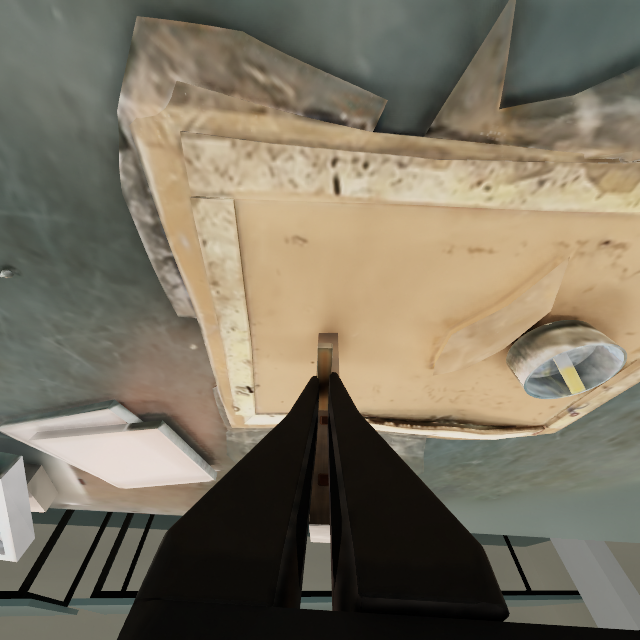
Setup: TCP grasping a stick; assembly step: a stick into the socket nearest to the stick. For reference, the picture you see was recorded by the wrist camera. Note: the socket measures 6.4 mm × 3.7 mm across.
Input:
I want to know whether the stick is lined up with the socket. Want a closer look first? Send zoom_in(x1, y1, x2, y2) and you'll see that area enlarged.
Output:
zoom_in(270, 360, 370, 460)
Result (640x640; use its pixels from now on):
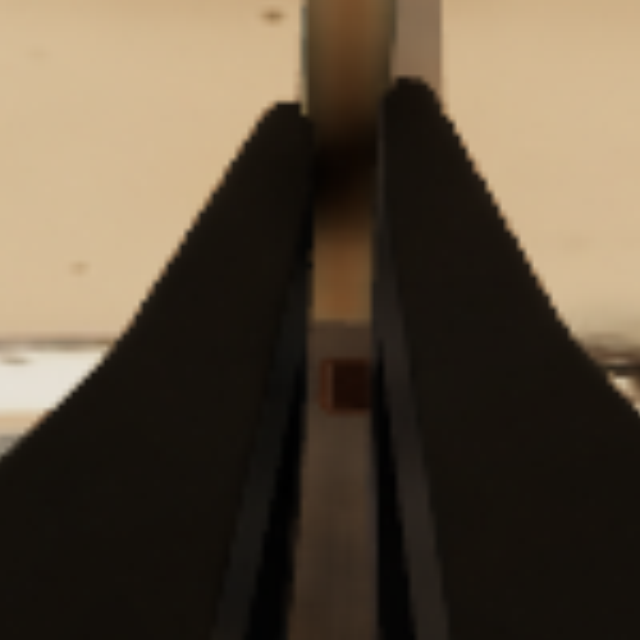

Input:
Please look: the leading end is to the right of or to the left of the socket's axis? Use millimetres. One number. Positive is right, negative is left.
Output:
-2.3

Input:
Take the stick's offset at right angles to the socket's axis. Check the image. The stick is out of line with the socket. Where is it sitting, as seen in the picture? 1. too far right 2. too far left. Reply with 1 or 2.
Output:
2

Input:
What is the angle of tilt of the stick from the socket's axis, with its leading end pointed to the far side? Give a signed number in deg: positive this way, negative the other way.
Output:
1

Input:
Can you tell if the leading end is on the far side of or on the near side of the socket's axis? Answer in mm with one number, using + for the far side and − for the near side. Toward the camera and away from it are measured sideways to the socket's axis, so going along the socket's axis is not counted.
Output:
4.7

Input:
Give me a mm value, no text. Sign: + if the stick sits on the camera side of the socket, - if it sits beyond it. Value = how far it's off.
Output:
-4.7

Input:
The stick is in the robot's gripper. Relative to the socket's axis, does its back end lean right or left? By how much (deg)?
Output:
Right, 1 degree

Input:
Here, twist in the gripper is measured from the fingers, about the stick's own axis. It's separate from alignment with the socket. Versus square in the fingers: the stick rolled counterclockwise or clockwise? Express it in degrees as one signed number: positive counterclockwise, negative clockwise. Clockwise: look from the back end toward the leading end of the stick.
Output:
1

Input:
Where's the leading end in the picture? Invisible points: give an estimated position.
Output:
(341, 307)

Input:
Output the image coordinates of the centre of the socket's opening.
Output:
(370, 385)

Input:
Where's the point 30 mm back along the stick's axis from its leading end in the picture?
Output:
(349, 55)

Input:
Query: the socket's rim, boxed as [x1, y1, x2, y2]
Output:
[326, 361, 414, 410]

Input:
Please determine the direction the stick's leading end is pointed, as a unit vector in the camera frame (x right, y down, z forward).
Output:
[-0.01, 0.75, 0.66]

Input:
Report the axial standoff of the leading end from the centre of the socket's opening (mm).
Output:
2.7 mm

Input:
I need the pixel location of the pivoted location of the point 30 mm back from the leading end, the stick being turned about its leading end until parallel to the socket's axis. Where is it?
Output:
(344, 47)

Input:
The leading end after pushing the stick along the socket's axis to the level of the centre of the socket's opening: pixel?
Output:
(341, 326)

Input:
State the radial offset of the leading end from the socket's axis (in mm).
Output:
5.2 mm
